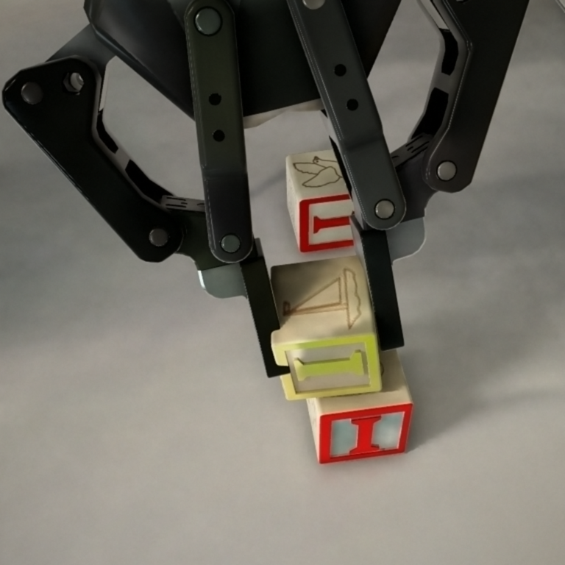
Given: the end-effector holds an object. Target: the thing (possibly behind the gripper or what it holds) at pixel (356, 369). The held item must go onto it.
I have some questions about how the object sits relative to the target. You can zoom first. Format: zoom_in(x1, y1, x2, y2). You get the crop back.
zoom_in(220, 210, 460, 450)
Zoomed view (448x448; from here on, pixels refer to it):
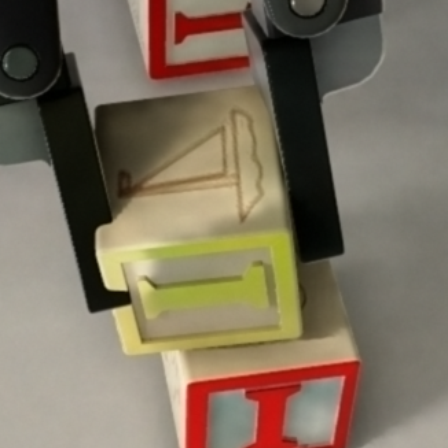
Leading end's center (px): [207, 272]
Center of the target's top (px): [255, 298]
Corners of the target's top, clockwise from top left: [155, 239], [319, 219], [363, 361], [185, 384]
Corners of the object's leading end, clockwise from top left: [120, 212], [284, 193], [303, 338], [124, 357]
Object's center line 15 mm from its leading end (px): [197, 219]
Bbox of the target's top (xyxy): [155, 219, 363, 384]
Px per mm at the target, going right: 5.9
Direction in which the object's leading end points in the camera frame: [0.16, 0.66, 0.74]
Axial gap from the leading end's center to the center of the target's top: 2.3 mm
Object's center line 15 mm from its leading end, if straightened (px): [209, 216]
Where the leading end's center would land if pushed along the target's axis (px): [207, 280]
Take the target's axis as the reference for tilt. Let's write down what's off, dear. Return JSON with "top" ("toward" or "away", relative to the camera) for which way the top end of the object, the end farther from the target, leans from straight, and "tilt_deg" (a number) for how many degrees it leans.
{"top": "toward", "tilt_deg": 2}
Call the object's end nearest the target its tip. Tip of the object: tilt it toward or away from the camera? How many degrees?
Toward, 2°
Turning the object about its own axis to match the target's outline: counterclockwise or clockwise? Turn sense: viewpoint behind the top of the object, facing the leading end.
Counterclockwise
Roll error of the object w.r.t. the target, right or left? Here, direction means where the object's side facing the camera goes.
Left
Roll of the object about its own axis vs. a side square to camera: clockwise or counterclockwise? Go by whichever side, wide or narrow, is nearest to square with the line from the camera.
Clockwise
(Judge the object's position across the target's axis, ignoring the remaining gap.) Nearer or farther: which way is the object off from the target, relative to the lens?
Farther
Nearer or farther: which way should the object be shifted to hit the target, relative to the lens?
Nearer
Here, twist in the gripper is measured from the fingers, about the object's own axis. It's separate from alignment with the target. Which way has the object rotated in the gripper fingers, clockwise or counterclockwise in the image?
Clockwise
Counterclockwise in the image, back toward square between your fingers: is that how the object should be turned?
Yes
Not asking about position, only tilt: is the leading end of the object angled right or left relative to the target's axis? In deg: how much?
7 deg right
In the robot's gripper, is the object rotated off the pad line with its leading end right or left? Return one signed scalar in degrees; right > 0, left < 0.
0
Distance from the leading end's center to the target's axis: 9.0 mm
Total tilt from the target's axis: 8 deg
